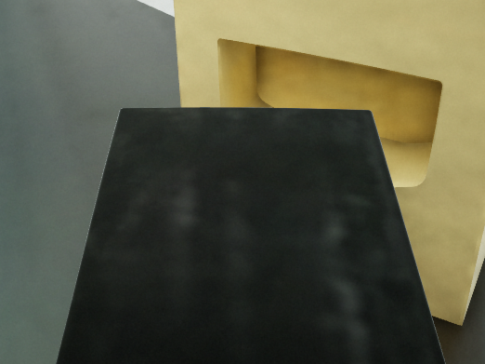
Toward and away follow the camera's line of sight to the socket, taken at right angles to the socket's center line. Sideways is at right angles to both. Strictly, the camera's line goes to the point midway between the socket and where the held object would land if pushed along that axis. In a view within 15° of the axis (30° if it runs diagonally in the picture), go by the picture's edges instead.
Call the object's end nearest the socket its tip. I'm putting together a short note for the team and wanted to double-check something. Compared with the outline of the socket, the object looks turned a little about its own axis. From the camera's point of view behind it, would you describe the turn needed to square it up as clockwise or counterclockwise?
Counterclockwise
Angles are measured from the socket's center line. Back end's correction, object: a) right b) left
b
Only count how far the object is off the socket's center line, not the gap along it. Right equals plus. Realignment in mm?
6.5 mm
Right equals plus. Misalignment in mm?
-6.5 mm
